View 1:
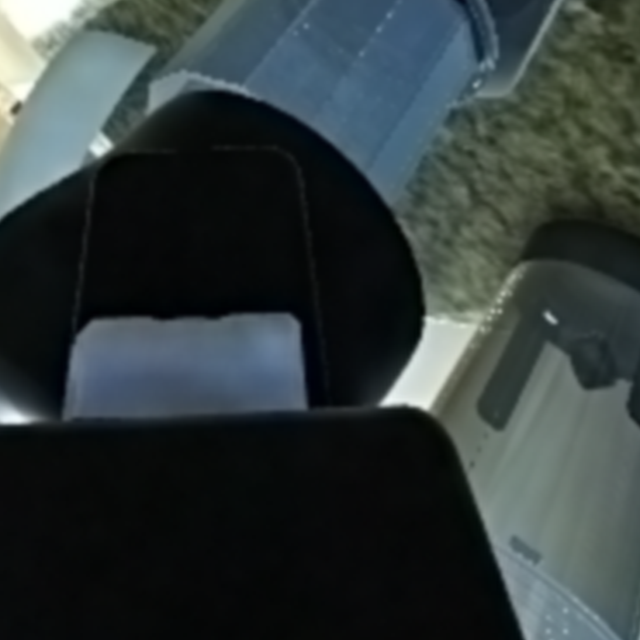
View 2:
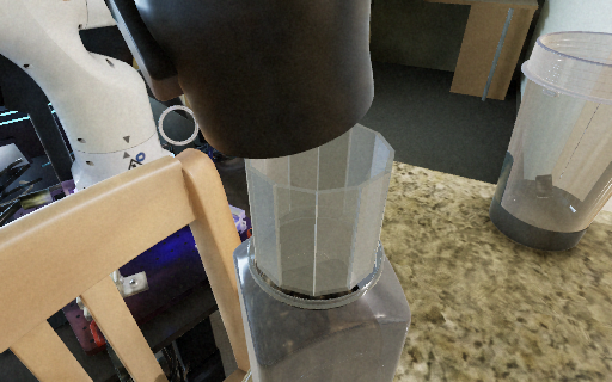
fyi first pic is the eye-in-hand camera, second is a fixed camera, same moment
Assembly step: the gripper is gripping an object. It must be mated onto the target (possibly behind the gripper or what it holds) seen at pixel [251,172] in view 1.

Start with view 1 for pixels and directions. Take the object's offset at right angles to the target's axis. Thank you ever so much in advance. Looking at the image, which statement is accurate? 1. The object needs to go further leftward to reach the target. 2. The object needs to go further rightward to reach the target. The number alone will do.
1

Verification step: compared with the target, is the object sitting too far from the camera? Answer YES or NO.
NO

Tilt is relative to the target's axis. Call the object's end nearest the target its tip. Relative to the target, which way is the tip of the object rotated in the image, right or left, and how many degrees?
Right, 6 degrees

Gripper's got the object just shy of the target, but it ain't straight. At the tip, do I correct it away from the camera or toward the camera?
Toward

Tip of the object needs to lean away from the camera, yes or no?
No
